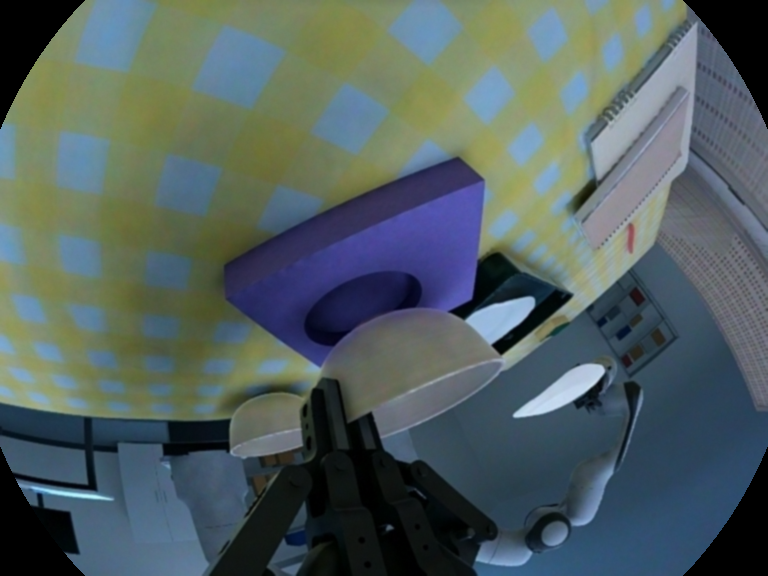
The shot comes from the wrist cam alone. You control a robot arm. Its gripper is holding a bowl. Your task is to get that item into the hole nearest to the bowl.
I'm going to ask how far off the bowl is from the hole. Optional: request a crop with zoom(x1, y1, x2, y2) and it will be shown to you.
zoom(200, 220, 470, 490)
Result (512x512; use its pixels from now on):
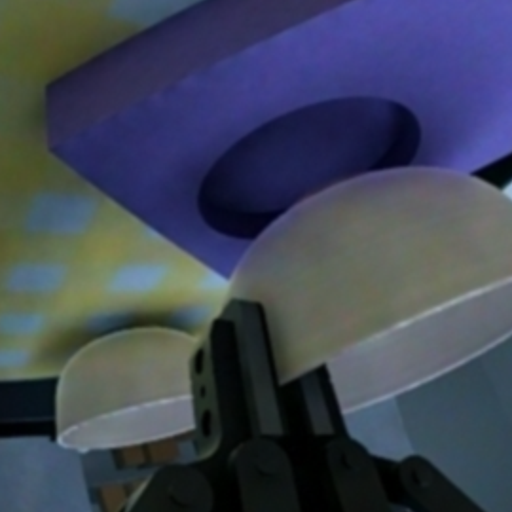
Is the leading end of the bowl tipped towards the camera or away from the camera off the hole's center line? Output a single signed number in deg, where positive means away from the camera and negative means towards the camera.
2
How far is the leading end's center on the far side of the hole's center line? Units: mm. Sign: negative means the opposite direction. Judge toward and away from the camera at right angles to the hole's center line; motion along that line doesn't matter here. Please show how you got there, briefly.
Leading end at (342, 212), hole at (313, 178)
Gap along the axis ≈ 14.8 mm
Pushed straight in, it lands at (327, 178)
Its miss has a component of 5.3 px away from the camera
Scale that way ≈ 1.34 px/mm
Offset = 5.3 / 1.34 = 4.0 mm
Final answer: 4.0
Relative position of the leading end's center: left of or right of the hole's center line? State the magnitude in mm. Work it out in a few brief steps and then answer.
Leading end at (342, 212), hole at (313, 178)
Gap along the axis ≈ 14.8 mm
Pushed straight in, it lands at (327, 178)
Its miss has a component of 12.6 px right
Scale that way ≈ 2.77 px/mm
Offset = 12.6 / 2.77 = 4.5 mm
Final answer: Right, 4.5 mm
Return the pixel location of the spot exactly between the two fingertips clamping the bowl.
(253, 343)
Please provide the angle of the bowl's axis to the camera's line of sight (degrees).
64 degrees
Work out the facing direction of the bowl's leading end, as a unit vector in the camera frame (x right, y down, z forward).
[-0.37, -0.74, 0.56]
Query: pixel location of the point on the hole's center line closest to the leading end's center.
(328, 212)
